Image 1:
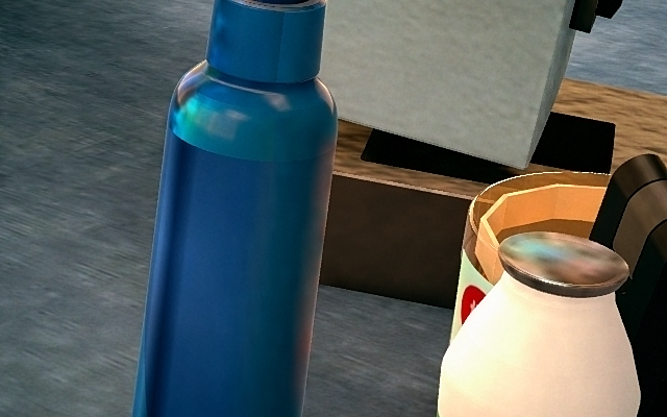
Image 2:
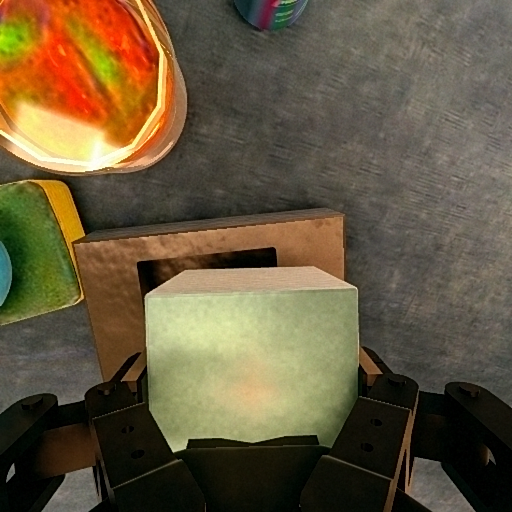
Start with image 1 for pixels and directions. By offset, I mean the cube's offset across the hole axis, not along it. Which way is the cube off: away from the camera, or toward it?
away

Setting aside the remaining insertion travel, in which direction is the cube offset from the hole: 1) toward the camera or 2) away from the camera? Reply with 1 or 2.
2

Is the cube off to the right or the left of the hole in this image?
The left

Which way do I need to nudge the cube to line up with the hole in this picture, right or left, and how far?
Right, 19.0 mm

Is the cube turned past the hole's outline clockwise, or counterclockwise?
clockwise

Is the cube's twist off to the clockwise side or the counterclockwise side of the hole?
clockwise

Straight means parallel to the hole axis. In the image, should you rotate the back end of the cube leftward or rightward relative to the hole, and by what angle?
Leftward, 3°

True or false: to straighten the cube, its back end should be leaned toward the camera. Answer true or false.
false
